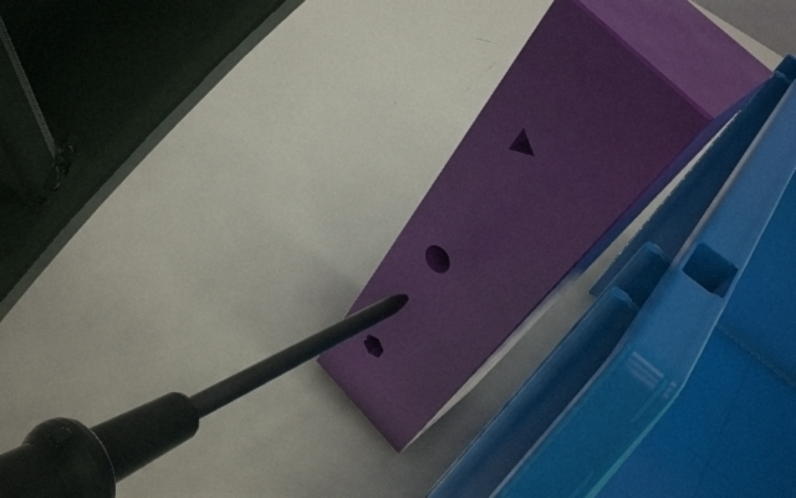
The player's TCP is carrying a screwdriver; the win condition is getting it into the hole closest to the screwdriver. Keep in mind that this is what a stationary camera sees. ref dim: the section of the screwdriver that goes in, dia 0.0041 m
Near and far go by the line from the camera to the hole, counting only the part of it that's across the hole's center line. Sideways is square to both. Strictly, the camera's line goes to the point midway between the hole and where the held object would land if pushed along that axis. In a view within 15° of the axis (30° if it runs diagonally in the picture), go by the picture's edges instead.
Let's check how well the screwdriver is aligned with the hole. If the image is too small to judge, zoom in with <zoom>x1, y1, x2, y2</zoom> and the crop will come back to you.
<zoom>330, 230, 490, 390</zoom>
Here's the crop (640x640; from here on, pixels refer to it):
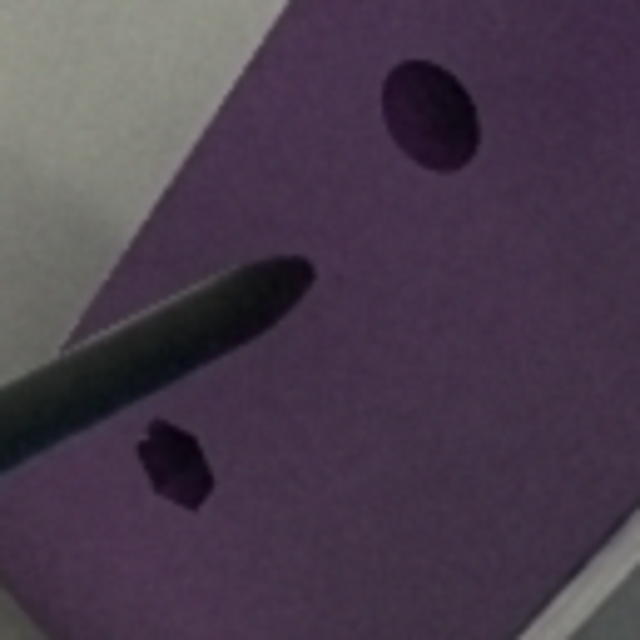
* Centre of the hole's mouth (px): [430, 116]
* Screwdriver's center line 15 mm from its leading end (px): [146, 353]
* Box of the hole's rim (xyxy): [381, 58, 480, 173]
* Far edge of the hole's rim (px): [393, 140]
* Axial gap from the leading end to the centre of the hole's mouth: 9 mm
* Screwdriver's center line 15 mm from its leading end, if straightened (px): [136, 384]
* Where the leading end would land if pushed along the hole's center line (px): [403, 204]
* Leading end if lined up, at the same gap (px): [332, 179]
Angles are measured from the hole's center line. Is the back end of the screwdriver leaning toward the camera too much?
Yes
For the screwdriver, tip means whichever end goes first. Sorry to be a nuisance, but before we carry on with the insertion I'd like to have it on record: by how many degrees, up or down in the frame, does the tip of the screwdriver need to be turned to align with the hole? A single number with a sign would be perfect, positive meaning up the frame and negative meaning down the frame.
+4°
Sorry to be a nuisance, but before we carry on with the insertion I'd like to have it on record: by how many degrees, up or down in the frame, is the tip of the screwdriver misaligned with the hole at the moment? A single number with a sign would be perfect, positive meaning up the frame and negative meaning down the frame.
-4°
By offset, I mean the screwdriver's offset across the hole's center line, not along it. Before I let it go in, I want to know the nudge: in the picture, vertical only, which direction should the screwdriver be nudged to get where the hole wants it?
Up
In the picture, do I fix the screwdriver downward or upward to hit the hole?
Fix it upward in the picture.
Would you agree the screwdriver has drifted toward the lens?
No
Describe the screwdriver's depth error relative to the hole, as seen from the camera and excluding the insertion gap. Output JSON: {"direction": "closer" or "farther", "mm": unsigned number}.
{"direction": "farther", "mm": 6}
